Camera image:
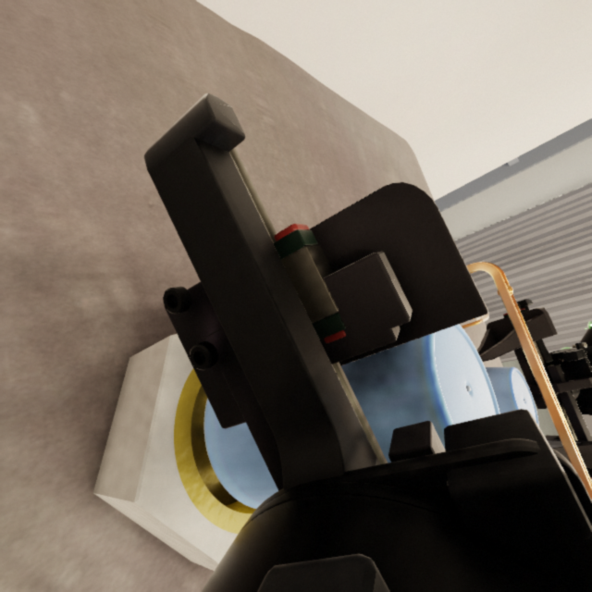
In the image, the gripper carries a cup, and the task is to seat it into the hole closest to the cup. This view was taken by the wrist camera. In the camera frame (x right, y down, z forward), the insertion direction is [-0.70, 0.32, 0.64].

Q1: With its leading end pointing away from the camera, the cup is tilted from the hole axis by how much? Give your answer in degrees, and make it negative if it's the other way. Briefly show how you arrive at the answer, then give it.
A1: If it were straight, the cup would be seen about 41° from end-on
It's seen about 41° from end-on
Its rear end leans 41 - 41 = 0°
Answer: 0
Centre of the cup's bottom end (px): (271, 419)
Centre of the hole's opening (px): (261, 422)
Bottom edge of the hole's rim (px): (266, 510)
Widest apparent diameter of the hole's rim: 166 px
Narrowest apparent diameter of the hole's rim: 121 px
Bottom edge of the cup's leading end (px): (278, 507)
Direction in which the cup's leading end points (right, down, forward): [-0.70, 0.34, 0.63]
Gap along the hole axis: 8.7 mm
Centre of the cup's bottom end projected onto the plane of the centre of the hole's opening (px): (261, 421)
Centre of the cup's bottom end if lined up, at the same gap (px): (271, 421)
